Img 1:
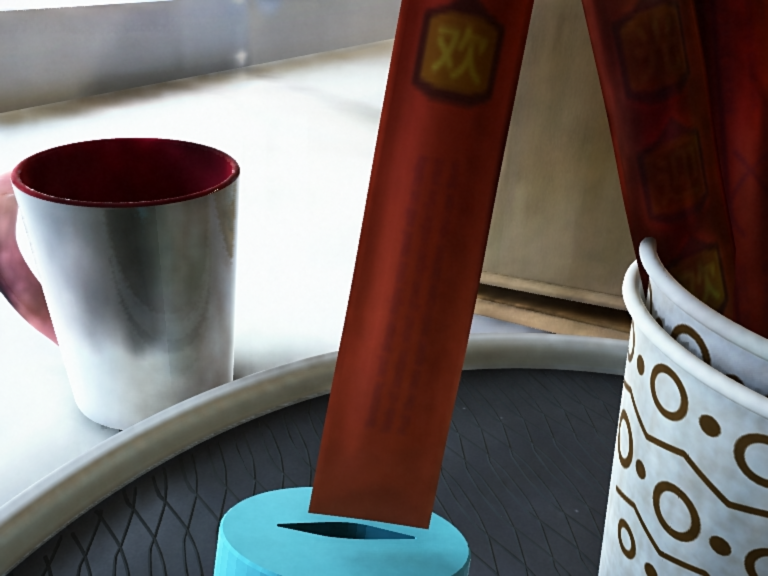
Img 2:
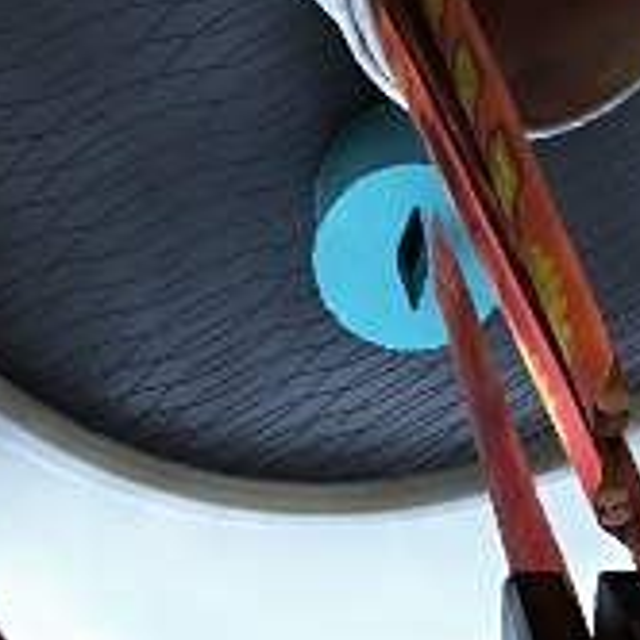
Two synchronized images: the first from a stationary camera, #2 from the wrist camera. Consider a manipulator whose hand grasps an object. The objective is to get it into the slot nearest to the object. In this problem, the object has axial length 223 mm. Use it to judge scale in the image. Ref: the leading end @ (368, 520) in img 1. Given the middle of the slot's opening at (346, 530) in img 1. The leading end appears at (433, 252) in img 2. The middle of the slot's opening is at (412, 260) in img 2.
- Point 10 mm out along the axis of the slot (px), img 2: (414, 273)
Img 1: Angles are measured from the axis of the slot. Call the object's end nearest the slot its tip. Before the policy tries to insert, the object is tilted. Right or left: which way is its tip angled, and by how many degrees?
Left, 3 degrees
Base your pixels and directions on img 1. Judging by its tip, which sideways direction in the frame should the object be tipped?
Right
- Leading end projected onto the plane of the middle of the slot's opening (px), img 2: (432, 246)
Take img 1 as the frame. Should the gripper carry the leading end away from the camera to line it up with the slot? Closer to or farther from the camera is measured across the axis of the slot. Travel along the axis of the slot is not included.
Yes
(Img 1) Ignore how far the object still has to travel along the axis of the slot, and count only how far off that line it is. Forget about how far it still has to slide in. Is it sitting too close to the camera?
Yes
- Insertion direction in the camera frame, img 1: [-0.13, 0.99, 0.04]
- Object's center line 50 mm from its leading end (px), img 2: (452, 313)
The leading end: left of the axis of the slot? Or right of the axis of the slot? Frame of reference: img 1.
Right
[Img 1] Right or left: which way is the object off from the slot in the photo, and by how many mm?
Right, 4.4 mm
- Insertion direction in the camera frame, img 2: [0.02, -0.53, 0.85]
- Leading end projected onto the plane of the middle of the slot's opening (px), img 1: (366, 542)
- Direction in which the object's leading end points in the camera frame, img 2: [-0.01, -0.48, 0.88]
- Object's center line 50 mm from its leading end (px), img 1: (413, 286)
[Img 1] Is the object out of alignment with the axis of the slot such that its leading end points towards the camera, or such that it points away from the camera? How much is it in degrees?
Away, 2°
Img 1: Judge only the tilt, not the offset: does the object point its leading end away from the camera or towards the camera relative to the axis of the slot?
Away
